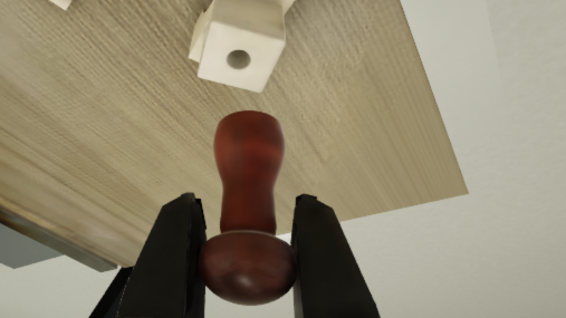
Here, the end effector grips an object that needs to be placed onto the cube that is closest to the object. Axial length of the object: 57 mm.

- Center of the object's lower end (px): (249, 130)
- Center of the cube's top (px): (238, 61)
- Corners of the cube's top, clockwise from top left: (211, 21), (287, 42), (261, 94), (194, 77)
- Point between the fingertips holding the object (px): (246, 210)
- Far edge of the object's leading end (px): (248, 148)
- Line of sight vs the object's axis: 54 deg
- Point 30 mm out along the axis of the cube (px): (235, 113)
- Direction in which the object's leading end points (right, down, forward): [0.07, -0.80, 0.59]
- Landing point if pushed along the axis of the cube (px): (250, 71)

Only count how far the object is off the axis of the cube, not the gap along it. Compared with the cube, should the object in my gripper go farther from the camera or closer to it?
It should go closer to the camera.

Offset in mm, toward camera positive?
-5 mm

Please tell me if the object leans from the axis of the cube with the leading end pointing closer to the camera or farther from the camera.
Closer
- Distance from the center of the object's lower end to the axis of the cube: 7 mm
